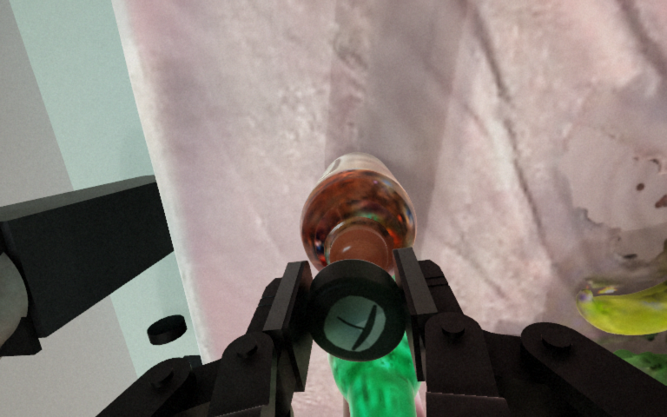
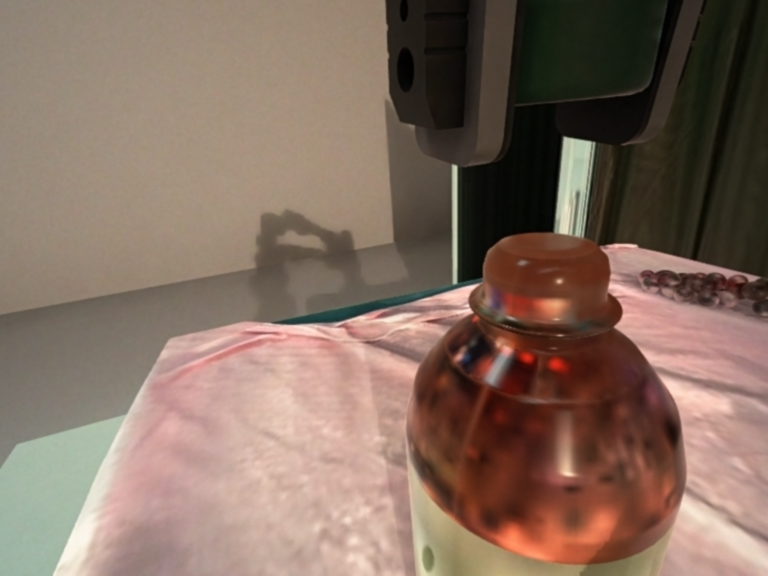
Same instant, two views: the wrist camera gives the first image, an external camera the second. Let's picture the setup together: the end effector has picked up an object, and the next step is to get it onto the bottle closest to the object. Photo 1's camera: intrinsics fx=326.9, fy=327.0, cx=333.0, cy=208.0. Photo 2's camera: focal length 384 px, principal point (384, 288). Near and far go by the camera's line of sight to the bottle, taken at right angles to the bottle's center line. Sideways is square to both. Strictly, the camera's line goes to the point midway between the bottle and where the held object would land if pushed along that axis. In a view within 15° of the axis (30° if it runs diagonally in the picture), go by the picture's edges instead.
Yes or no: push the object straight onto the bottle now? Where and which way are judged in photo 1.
No. Swing the object's tail end 3° toward the camera, pivoting on its leading end. Move the object 2 mm right. Then guide it straight on.

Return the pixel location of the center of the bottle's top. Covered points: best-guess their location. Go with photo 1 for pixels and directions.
(359, 263)

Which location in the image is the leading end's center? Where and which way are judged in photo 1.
(354, 295)

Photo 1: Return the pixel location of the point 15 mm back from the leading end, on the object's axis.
(353, 323)

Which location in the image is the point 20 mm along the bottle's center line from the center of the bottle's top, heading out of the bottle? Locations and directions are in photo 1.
(360, 284)

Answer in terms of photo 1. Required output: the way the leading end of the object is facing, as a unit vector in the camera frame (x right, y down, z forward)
[0.07, -0.29, 0.95]

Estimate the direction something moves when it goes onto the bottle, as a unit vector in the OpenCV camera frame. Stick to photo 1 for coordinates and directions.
[0.05, -0.23, 0.97]

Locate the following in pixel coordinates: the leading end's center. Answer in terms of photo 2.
(549, 102)

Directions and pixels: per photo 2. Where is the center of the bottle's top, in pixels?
(546, 240)

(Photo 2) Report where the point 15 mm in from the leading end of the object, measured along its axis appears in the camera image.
(559, 5)

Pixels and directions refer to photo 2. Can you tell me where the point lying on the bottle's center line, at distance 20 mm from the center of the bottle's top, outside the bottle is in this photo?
(554, 143)

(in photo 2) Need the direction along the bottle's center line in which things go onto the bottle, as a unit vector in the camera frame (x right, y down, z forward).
[0.08, 0.92, 0.38]

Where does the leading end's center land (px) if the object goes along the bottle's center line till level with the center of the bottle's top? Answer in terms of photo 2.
(538, 242)

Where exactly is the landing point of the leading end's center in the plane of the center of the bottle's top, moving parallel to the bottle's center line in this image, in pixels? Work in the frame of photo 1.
(353, 264)

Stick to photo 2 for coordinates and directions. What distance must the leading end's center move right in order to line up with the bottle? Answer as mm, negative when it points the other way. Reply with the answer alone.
2

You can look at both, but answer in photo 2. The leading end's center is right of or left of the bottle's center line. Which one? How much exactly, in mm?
left, 2 mm
